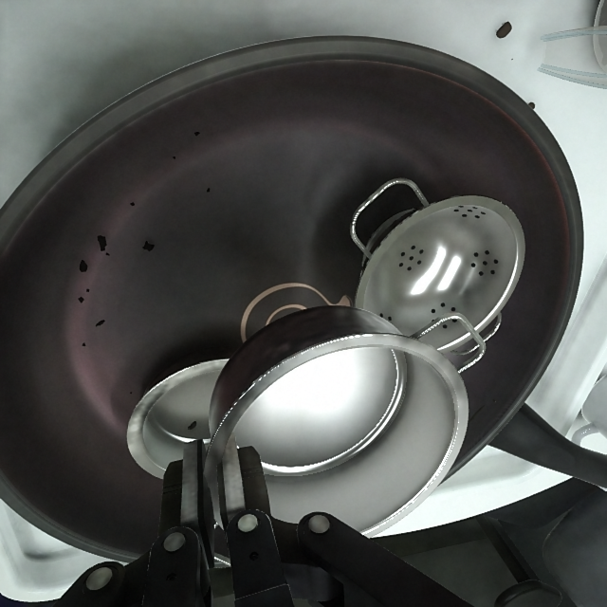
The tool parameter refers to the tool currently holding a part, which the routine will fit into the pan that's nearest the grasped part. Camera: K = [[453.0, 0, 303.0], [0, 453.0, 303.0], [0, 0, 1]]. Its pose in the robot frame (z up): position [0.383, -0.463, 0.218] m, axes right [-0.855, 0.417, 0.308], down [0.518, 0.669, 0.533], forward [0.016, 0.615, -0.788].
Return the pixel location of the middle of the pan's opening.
(321, 389)
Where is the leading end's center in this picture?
(314, 396)
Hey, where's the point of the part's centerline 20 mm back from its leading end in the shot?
(330, 426)
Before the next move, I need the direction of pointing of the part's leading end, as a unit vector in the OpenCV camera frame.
[-0.29, -0.42, 0.86]
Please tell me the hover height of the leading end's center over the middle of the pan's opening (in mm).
26.3
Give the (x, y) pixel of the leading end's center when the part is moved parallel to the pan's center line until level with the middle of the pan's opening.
(296, 357)
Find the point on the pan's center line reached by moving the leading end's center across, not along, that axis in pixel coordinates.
(340, 427)
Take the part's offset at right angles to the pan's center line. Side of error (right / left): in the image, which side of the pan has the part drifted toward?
Left
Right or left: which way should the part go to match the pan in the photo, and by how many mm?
Right, 4.5 mm
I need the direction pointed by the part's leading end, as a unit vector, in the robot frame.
[0.05, 0.12, -0.99]
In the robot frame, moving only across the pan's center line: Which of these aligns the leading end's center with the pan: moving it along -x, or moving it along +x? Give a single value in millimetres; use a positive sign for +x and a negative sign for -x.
-1.2
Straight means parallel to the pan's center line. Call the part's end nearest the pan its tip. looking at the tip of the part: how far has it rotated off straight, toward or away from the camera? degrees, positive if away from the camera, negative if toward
+7°
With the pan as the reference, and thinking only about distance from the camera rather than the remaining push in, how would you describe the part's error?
Closer to the camera than the target
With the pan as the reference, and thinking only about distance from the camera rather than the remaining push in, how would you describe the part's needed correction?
Further from the camera
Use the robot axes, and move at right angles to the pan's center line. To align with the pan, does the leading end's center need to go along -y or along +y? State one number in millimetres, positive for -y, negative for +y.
-28.2
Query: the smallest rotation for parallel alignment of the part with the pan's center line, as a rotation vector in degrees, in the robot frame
[-7, 3, 0]
